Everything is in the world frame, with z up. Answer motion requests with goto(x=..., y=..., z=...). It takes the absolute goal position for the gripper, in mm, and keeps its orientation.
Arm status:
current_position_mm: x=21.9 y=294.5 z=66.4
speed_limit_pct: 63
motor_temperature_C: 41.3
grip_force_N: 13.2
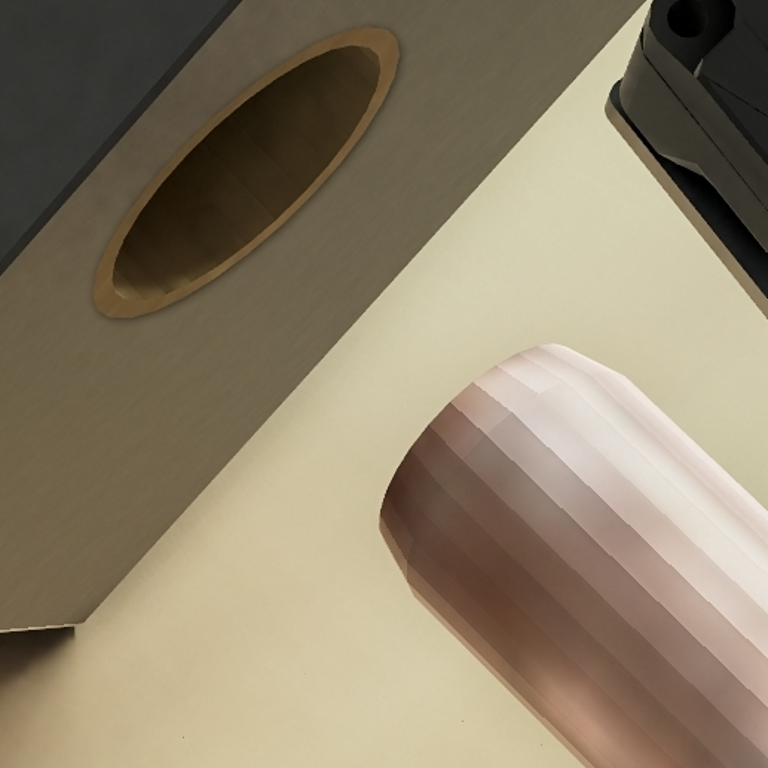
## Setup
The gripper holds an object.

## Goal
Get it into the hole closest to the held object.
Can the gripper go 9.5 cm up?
goto(x=21.9, y=294.5, z=161.4)
